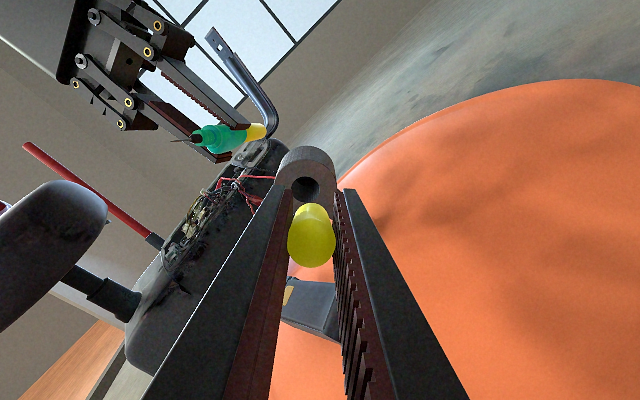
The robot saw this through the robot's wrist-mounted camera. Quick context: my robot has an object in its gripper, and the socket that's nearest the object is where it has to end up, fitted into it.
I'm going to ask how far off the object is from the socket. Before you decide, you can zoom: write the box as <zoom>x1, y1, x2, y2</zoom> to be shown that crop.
<zoom>120, 100, 410, 390</zoom>
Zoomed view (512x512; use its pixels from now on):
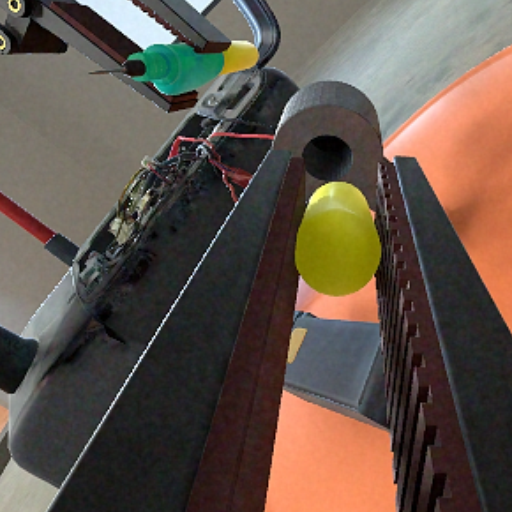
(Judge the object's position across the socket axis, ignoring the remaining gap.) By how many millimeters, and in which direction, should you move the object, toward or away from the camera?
4.4 mm away from the camera
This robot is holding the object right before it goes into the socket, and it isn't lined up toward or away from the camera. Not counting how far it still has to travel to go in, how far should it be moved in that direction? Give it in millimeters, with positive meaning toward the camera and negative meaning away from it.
-4.4 mm
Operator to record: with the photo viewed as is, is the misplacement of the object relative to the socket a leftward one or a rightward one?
Rightward
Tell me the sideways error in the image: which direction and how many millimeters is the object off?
Right, 4.4 mm
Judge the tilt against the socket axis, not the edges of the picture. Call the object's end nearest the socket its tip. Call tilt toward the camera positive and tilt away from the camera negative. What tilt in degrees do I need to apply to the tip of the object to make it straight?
+23°
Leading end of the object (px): (337, 211)
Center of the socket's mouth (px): (327, 158)
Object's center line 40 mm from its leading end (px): (337, 246)
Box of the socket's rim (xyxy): [301, 134, 353, 181]
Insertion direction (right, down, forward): [-0.01, -0.47, 0.88]
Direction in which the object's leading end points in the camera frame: [-0.03, -0.08, 1.00]
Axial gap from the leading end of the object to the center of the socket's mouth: 41.7 mm
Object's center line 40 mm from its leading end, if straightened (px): (333, 321)
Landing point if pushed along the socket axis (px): (340, 148)
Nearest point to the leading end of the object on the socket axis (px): (320, 223)
